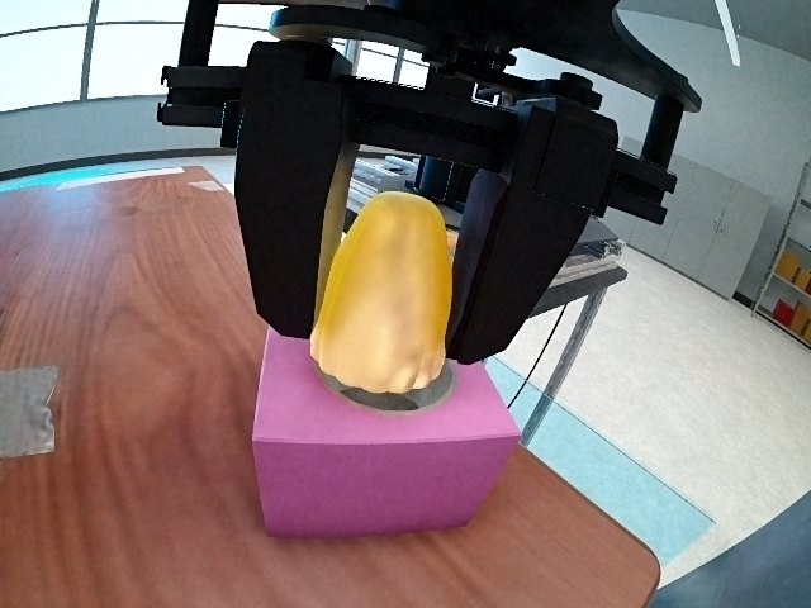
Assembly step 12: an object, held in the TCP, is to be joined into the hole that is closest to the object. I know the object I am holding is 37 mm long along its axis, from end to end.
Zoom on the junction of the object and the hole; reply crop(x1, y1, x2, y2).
crop(200, 90, 550, 440)
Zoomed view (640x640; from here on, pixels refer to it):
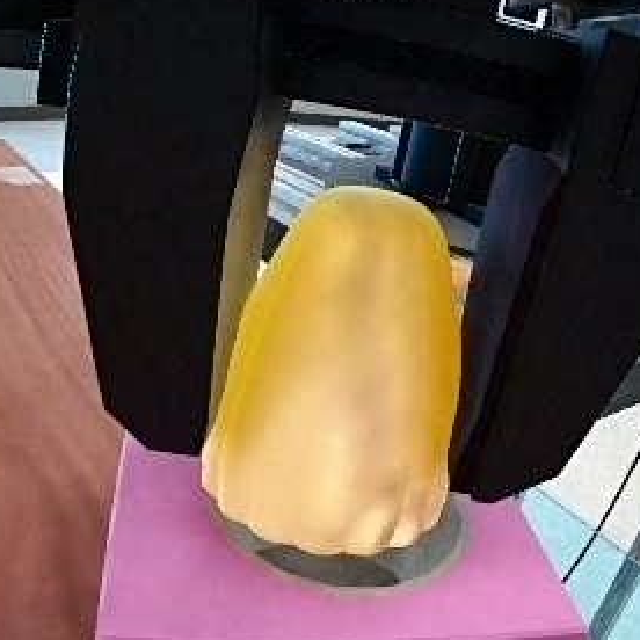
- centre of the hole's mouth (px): (342, 498)
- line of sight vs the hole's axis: 53°
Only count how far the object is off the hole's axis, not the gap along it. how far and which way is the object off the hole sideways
2.7 mm left
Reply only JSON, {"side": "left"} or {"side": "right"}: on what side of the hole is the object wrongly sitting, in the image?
{"side": "left"}
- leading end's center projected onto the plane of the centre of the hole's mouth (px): (321, 499)
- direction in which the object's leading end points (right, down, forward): [-0.20, 0.90, 0.39]
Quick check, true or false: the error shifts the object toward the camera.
True
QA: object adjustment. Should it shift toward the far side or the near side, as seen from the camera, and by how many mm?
Far side, 1.1 mm
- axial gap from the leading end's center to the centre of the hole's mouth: 2.5 mm
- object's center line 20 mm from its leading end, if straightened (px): (351, 342)
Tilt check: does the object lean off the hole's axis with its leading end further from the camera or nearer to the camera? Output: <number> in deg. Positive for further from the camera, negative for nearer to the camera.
-5
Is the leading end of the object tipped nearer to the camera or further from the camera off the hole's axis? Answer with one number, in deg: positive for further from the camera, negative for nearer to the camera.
-5
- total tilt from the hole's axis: 5°
